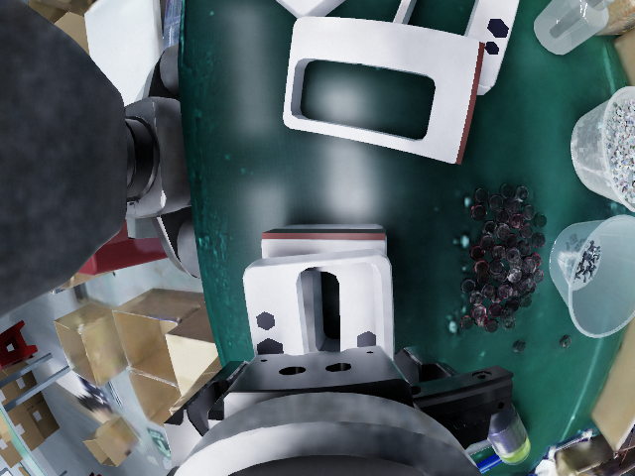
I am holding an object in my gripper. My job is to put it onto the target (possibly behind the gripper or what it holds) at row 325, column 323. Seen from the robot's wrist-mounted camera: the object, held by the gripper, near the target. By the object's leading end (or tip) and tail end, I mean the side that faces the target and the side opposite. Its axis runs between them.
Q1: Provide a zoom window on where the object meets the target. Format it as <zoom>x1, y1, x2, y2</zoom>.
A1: <zoom>170, 156, 490, 476</zoom>
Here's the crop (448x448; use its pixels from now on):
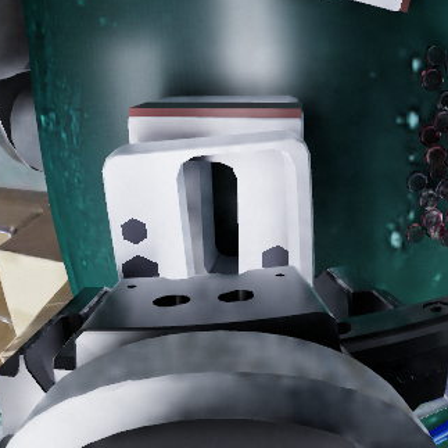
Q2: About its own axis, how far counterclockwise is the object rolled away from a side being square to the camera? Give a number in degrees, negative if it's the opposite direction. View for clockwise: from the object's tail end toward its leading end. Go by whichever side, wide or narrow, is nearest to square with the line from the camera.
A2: 3
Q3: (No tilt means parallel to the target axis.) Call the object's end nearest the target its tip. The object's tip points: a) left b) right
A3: a
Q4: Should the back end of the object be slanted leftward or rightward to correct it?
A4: It should be slanted leftward.
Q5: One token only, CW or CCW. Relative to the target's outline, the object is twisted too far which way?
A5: CCW
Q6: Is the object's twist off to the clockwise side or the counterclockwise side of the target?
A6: counterclockwise
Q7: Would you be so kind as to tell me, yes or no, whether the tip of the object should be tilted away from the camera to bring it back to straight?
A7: No
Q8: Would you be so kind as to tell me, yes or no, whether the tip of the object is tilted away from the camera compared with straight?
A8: Yes
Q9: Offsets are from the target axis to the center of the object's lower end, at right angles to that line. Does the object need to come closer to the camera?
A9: Yes.
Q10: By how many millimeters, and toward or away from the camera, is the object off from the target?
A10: 5.4 mm away from the camera.
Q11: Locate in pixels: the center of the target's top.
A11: (214, 237)
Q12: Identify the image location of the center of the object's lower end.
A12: (217, 269)
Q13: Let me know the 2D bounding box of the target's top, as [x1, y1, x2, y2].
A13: [125, 111, 303, 339]
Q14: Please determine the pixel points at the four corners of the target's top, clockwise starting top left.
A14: (125, 111), (303, 112), (292, 339), (148, 323)
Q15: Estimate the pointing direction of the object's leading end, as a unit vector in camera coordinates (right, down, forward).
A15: [0.01, -0.12, 0.99]
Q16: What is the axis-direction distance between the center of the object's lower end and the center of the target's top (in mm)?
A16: 12.5 mm
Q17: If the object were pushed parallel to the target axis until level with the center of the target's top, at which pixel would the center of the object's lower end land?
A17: (224, 253)
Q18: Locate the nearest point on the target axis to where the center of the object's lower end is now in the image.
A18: (207, 252)
